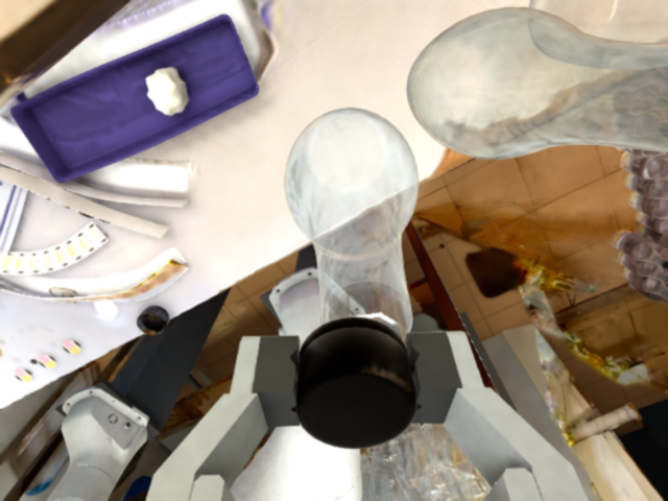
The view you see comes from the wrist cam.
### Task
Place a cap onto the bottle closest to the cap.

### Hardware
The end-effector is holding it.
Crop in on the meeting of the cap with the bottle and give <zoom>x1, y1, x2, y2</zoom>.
<zoom>230, 280, 450, 500</zoom>
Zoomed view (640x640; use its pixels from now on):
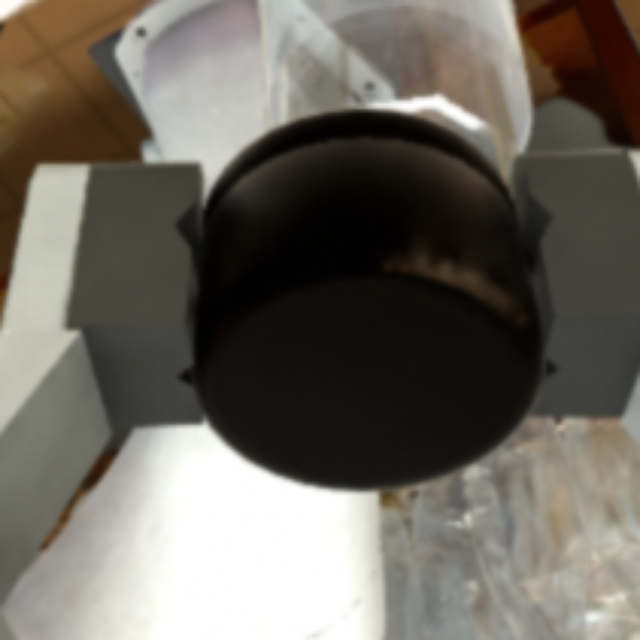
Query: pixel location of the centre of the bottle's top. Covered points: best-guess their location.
[406, 196]
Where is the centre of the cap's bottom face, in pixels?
[357, 231]
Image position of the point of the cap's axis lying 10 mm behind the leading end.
[363, 312]
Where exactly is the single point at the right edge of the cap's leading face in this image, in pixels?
[515, 218]
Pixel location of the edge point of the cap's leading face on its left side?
[202, 243]
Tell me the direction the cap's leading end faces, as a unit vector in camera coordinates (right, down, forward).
[-0.01, -0.47, 0.88]
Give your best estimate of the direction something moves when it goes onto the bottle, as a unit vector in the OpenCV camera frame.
[0.01, -0.43, 0.91]
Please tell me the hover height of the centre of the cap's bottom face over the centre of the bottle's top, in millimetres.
5
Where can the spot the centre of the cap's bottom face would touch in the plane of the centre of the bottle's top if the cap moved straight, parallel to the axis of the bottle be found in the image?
[356, 199]
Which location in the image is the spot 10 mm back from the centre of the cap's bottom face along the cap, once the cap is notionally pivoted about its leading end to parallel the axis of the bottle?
[362, 308]
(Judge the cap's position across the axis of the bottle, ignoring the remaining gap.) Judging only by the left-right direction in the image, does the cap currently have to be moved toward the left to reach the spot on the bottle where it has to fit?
No
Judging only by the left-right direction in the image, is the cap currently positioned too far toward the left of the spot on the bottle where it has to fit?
Yes
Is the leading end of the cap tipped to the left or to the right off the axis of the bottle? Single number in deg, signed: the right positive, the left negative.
-1
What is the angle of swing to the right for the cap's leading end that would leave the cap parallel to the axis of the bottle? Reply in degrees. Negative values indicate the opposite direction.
1
